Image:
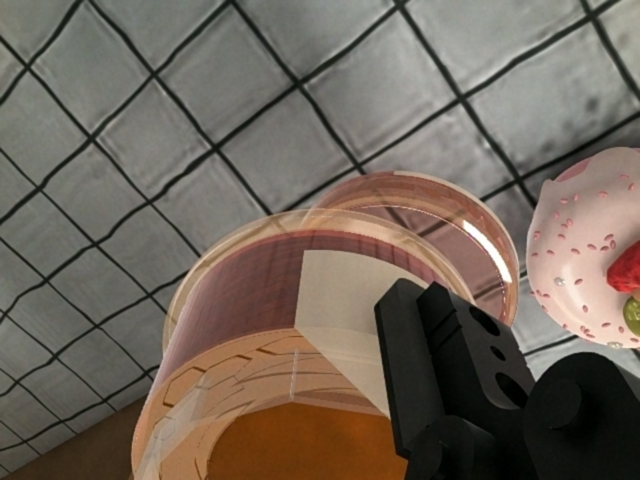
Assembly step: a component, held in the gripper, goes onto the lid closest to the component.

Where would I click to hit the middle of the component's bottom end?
(324, 347)

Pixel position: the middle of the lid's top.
(394, 299)

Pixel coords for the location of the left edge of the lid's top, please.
(284, 262)

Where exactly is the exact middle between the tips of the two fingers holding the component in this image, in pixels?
(306, 433)

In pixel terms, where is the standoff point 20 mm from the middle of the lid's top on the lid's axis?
(382, 340)

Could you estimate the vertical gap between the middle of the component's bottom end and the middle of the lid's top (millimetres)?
35.1

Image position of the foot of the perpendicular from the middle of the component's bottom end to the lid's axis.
(372, 376)

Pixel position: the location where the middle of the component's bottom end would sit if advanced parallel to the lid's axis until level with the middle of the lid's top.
(353, 273)

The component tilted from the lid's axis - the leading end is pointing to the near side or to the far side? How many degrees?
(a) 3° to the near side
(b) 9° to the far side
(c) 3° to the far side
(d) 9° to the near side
b

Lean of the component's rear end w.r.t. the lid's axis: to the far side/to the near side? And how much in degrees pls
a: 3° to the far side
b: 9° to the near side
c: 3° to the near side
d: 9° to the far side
b

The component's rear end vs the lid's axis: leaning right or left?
Right

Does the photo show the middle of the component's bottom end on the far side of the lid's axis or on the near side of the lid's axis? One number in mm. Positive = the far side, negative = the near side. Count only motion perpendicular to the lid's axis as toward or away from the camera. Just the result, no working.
-4.5

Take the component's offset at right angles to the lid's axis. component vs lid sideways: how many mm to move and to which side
15.0 mm, right

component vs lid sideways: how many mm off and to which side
15.0 mm, left
